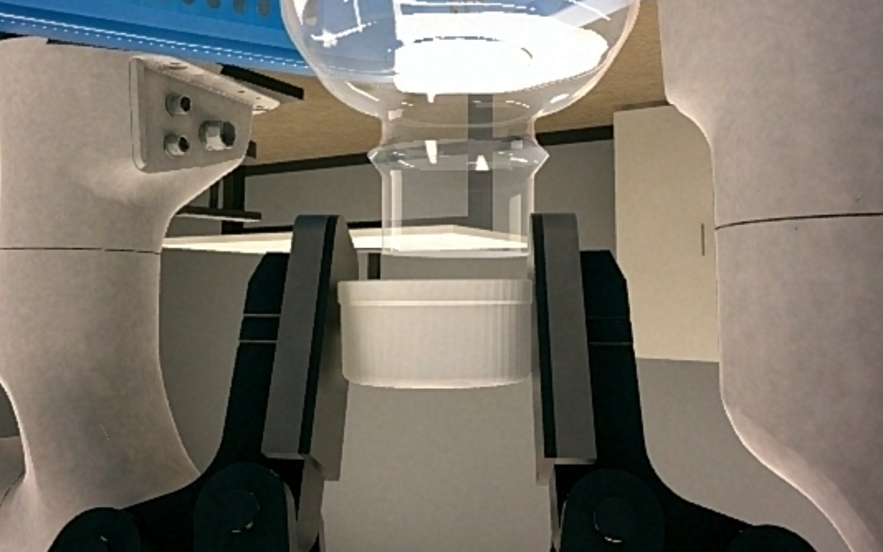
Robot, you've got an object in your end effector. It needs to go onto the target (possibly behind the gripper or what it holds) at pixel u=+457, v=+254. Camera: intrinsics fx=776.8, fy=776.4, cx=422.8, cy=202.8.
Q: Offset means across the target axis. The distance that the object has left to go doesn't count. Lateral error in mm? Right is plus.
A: -3.4 mm

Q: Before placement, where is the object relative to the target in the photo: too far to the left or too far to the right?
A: It's too far to the left.

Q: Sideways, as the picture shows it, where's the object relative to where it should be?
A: Too far left
